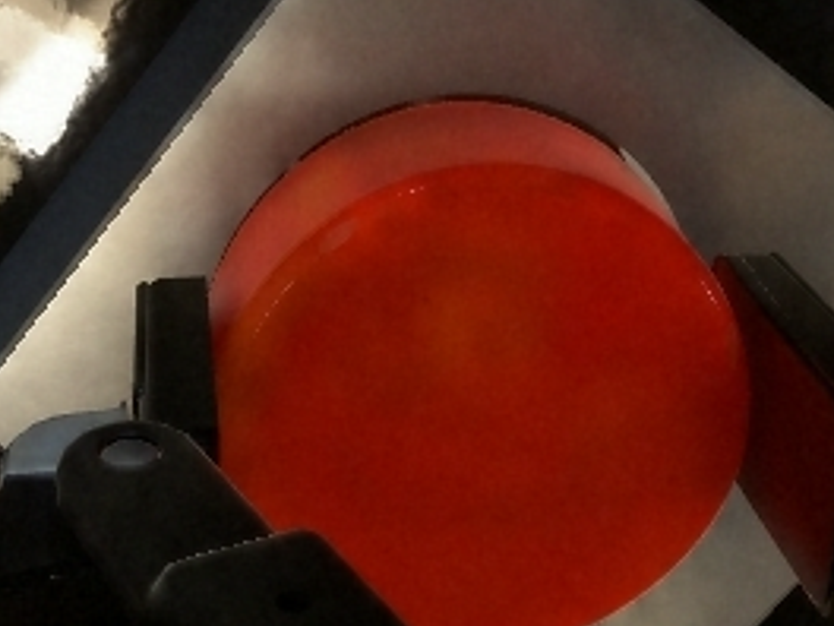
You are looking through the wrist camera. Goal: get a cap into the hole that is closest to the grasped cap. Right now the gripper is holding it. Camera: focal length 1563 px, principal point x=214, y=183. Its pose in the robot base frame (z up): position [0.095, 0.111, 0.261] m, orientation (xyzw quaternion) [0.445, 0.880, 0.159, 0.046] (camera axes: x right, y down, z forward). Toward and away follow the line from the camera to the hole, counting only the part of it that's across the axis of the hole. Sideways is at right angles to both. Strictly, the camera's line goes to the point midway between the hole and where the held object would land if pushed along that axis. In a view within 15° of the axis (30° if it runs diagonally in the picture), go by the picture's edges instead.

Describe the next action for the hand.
Move the cap 1 mm farther from the camera. Then slide it straight in.
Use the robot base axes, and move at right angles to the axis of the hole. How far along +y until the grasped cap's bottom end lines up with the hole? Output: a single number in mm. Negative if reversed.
1
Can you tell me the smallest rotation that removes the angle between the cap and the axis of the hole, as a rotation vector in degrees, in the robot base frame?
[-1, -1, 0]
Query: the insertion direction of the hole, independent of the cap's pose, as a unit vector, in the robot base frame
[0.00, 0.00, -1.00]
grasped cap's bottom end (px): x=444, y=338
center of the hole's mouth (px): x=446, y=334
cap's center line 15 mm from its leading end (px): x=467, y=398
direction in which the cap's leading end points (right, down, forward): [-0.03, -0.32, 0.95]
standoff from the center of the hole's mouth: 2 mm
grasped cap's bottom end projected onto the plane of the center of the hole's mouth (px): x=440, y=332
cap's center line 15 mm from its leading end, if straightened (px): x=472, y=398
